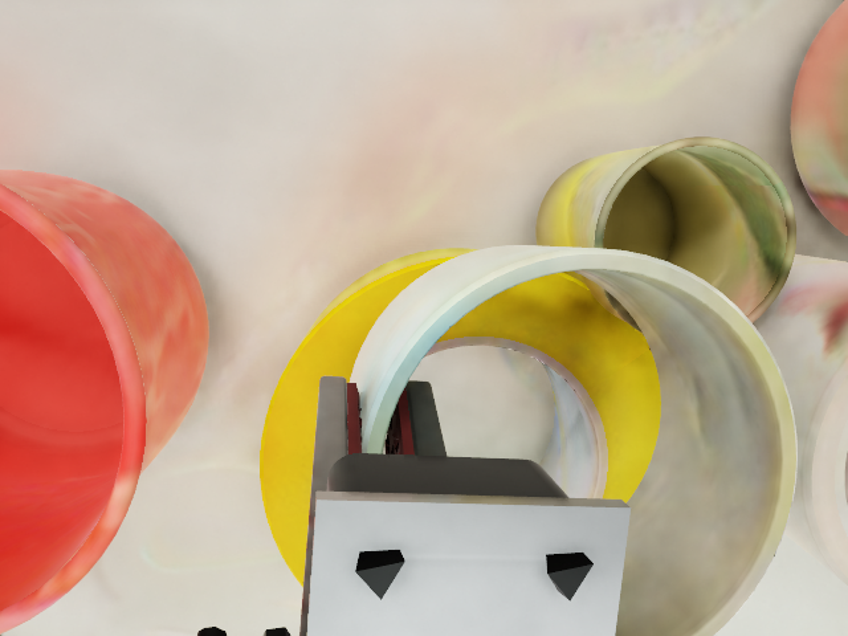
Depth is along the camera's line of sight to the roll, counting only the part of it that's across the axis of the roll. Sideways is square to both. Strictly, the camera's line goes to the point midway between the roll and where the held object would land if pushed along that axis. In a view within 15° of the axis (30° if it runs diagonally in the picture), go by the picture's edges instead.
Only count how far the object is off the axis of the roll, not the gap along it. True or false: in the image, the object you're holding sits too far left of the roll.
False

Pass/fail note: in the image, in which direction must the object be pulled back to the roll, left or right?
Left

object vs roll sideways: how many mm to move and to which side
17.4 mm, left

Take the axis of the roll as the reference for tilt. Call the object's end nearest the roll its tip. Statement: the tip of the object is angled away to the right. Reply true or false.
false

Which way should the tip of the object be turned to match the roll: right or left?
Right

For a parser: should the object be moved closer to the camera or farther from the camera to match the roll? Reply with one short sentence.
It should be moved farther from the camera.
